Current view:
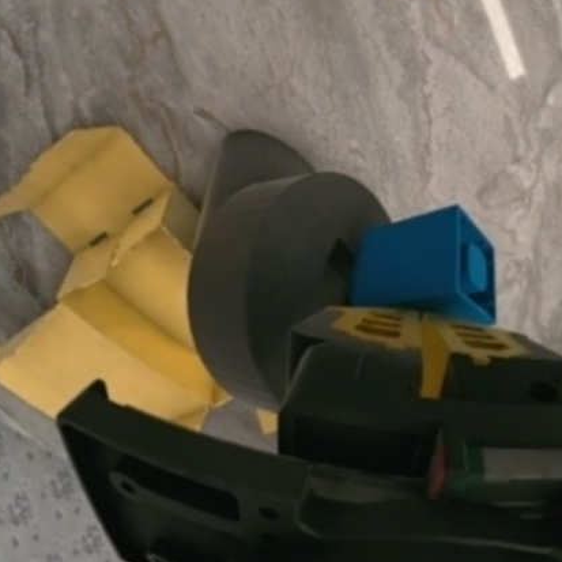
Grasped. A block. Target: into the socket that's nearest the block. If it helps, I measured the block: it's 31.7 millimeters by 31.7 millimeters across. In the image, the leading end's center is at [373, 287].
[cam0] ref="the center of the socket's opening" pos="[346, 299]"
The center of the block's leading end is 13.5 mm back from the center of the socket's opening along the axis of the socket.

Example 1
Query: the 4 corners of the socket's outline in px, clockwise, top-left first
[338, 235], [380, 286], [354, 360], [302, 315]
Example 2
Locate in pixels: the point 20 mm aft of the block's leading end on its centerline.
[419, 278]
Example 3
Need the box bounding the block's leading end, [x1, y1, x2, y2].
[347, 241, 395, 331]
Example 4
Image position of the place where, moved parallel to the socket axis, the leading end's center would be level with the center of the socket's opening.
[345, 287]
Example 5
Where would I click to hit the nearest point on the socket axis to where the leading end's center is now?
[374, 300]
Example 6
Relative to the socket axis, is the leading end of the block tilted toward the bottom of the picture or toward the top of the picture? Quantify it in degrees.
down, 9°
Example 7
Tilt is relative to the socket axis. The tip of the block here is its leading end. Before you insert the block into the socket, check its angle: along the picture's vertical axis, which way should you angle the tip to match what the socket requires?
Up
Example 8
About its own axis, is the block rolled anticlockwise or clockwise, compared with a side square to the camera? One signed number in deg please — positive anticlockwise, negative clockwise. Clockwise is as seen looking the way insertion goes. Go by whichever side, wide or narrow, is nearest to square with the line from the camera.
-30
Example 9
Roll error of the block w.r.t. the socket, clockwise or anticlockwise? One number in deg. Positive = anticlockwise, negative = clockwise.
9
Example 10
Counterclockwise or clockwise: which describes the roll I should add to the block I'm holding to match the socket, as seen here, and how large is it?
Clockwise, 9°.
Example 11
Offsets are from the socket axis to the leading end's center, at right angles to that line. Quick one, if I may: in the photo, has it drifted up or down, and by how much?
Up, 5.0 mm
